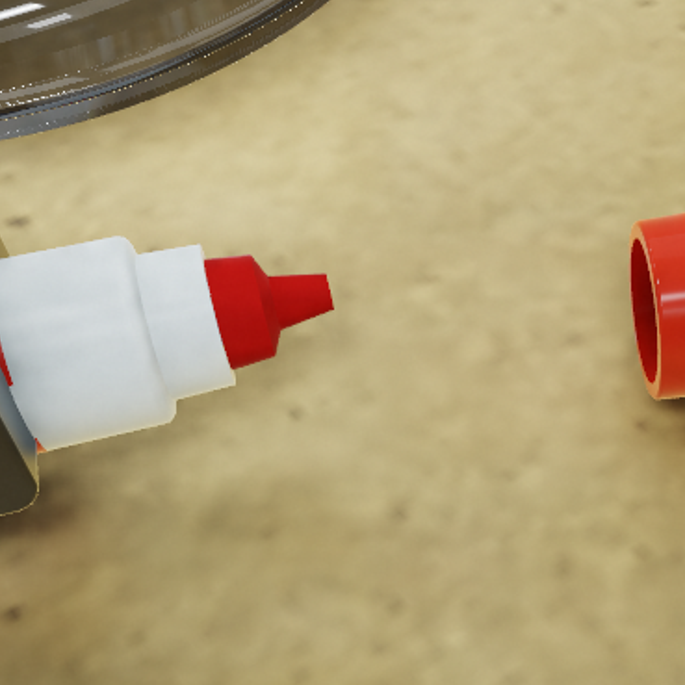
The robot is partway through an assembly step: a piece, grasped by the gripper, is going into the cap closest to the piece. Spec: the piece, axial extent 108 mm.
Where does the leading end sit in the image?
(329, 291)
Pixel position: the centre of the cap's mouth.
(643, 311)
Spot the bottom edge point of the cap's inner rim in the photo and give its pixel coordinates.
(651, 384)
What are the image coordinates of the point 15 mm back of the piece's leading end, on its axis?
(161, 327)
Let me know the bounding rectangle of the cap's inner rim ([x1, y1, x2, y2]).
[630, 238, 657, 383]
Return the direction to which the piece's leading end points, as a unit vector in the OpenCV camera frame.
[0.97, -0.23, 0.11]
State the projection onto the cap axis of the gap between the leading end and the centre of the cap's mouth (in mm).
28.2
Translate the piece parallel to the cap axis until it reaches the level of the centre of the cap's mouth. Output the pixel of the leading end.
(643, 250)
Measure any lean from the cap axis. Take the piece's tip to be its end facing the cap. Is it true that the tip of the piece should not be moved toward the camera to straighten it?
No
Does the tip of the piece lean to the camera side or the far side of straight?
It leans to the far side, by 5°.
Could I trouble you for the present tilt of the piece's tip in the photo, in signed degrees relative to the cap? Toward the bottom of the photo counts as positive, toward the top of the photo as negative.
-5°
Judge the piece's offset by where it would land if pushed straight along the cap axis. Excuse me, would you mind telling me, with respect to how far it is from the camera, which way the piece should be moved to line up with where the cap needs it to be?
Farther from the camera
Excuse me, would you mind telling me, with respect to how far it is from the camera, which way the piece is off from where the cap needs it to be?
Too near the camera
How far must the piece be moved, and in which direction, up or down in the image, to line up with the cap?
5.4 mm down
